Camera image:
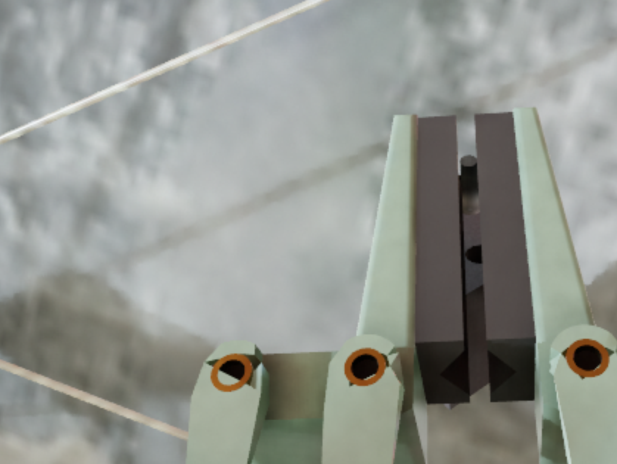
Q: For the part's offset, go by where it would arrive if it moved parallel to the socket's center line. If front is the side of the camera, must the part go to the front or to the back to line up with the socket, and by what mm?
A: To the front, 2 mm.

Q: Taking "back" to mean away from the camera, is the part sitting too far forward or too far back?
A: too far back

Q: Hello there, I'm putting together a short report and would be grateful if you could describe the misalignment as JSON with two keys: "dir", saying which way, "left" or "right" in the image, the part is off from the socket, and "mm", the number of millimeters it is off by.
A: {"dir": "left", "mm": 2}

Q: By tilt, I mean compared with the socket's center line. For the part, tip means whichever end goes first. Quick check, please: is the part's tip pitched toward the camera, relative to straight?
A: No
